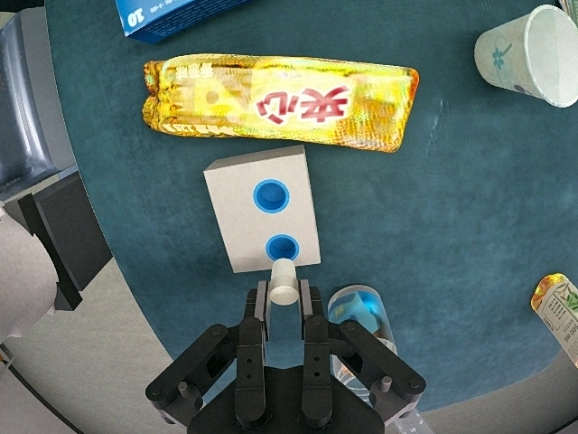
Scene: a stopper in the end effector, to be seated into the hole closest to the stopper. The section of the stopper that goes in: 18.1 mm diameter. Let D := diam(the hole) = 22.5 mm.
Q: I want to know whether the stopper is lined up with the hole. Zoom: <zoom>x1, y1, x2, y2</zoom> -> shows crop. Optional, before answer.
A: <zoom>240, 200, 350, 310</zoom>
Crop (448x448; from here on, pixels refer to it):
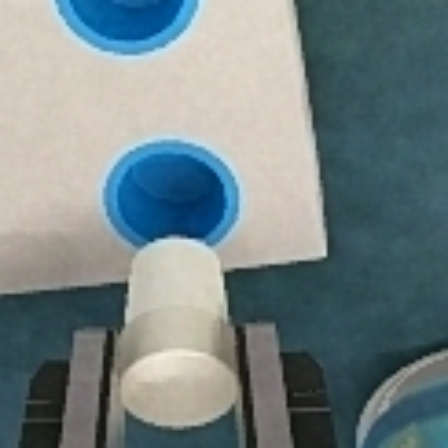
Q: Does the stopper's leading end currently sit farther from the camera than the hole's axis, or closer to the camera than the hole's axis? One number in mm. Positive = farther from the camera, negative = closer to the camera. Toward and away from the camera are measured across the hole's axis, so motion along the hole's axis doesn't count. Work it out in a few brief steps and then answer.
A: Leading end at [176, 266], hole at [171, 200]
Gap along the axis ≈ 26.3 mm
Pushed straight in, it lands at [183, 193]
Its miss has a component of 8.2 px closer to the camera
Scale that way ≈ 4.16 px/mm
Offset = 8.2 / 4.16 = 2.0 mm
=> -2.0
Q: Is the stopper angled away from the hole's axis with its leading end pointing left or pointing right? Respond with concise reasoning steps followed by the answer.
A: Leading end at [176, 266]
30 mm back along its center line: [178, 392]
If it were straight, that would be at [165, 370]
The difference has a component of 15.8 px right
At about 6.04 px/mm, that's 15.8 / 6.04 = 2.6 mm
Its tail end leans asin(2.6 / 30) = 5° that way, so its leading end points left
=> Left
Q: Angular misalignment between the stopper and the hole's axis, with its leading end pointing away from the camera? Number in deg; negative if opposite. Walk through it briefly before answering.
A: If it were straight, the stopper would be seen about 35° from end-on
It's seen about 45° from end-on
Its tail end leans 45 - 35 = 10° farther from the camera, so its leading end points closer to the camera
=> -10
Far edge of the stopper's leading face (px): [171, 297]
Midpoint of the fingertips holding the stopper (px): [178, 394]
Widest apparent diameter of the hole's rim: 110 px
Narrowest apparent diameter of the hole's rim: 93 px
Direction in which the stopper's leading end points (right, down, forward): [-0.03, -0.58, 0.81]
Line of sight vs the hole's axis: 32°
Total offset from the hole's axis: 3.0 mm
